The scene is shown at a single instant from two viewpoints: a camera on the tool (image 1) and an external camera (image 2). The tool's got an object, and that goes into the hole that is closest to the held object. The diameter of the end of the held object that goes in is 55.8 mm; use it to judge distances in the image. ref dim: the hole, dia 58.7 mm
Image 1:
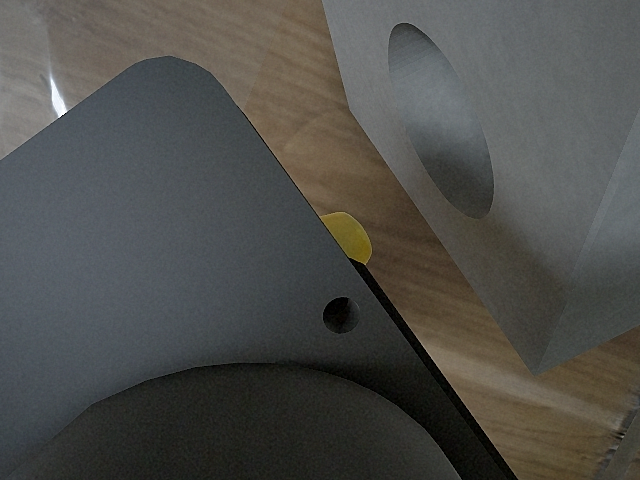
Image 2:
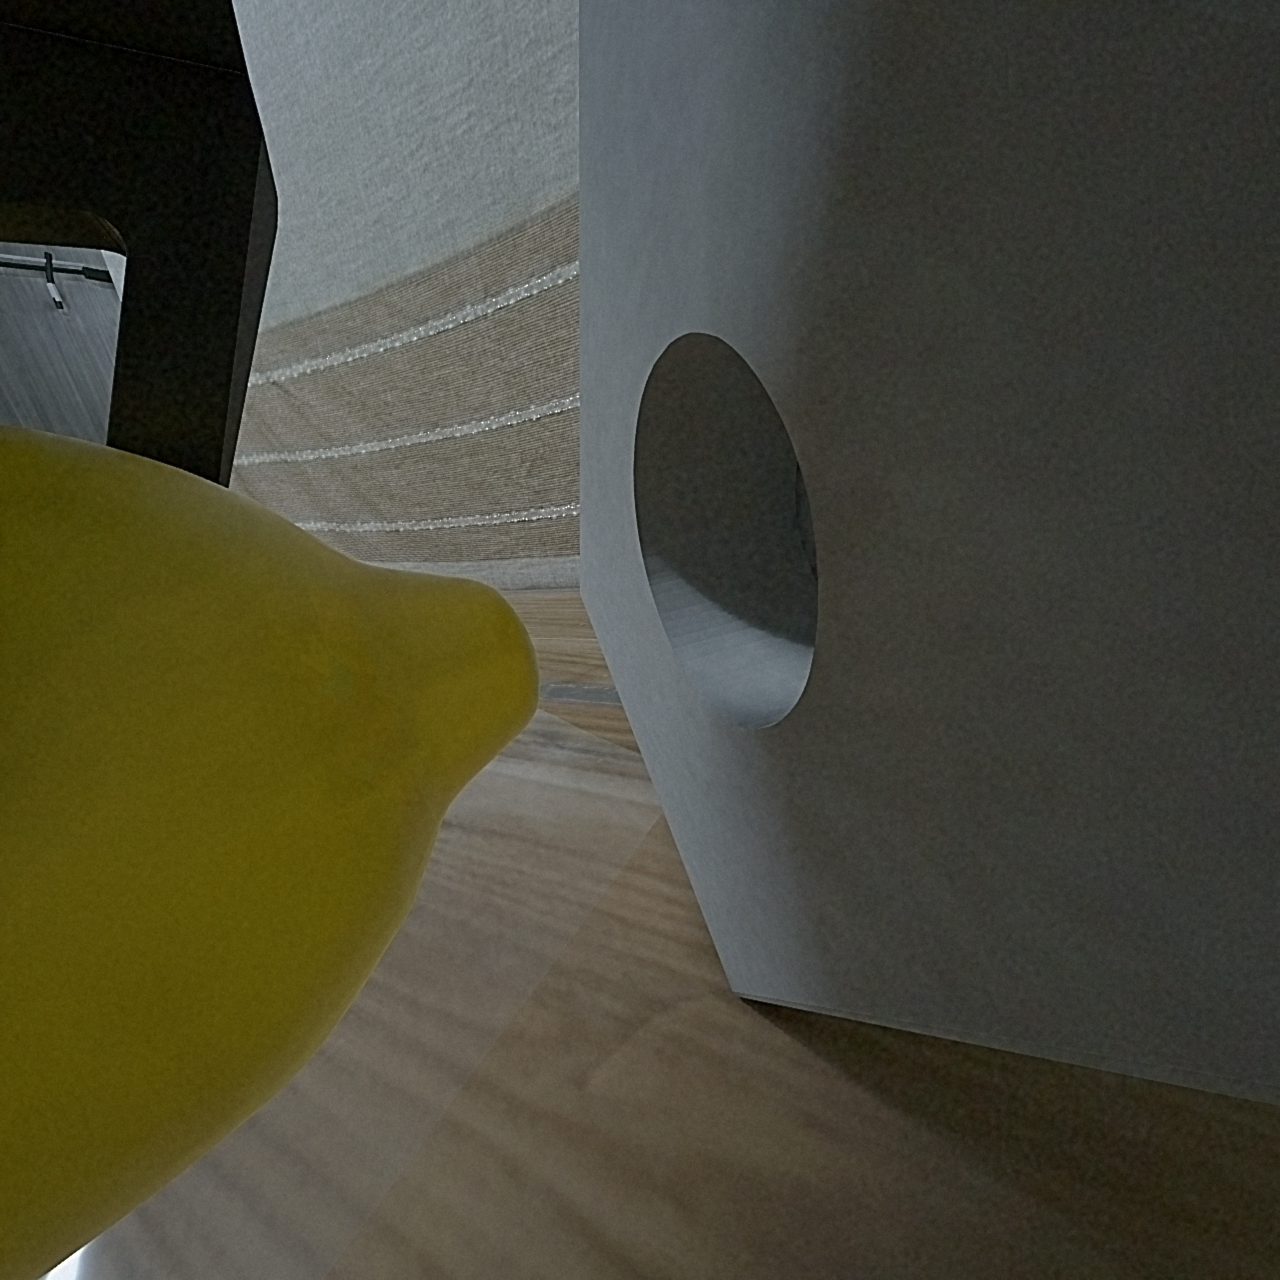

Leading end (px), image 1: [363, 228]
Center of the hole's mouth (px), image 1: [435, 126]
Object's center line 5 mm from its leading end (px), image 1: [349, 237]
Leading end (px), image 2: [529, 646]
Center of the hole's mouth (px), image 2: [698, 549]
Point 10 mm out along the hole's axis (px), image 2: [640, 561]
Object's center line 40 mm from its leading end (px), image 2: [47, 810]
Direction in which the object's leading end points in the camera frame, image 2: [0.85, -0.32, 0.42]
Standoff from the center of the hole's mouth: 30.2 mm
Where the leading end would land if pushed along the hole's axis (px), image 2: [764, 586]
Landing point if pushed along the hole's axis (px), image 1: [453, 184]

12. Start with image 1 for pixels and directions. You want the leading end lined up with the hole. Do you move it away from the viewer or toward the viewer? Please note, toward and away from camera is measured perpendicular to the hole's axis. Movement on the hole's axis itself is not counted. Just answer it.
Toward

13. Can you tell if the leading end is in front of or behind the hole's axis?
Behind

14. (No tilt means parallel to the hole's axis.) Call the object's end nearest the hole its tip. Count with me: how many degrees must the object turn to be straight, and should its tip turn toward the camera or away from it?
4 degrees, away from the camera.

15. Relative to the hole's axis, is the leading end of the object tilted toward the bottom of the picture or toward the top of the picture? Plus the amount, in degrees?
Up, 10°

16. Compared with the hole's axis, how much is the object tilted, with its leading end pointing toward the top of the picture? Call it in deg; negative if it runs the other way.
10

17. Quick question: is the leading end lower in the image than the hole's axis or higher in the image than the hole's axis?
Lower

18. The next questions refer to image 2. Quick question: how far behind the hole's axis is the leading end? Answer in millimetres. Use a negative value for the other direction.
-17.2

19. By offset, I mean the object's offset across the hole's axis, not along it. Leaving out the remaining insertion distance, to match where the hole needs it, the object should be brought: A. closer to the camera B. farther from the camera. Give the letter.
B

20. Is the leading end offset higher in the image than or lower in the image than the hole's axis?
Lower

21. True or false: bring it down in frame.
False
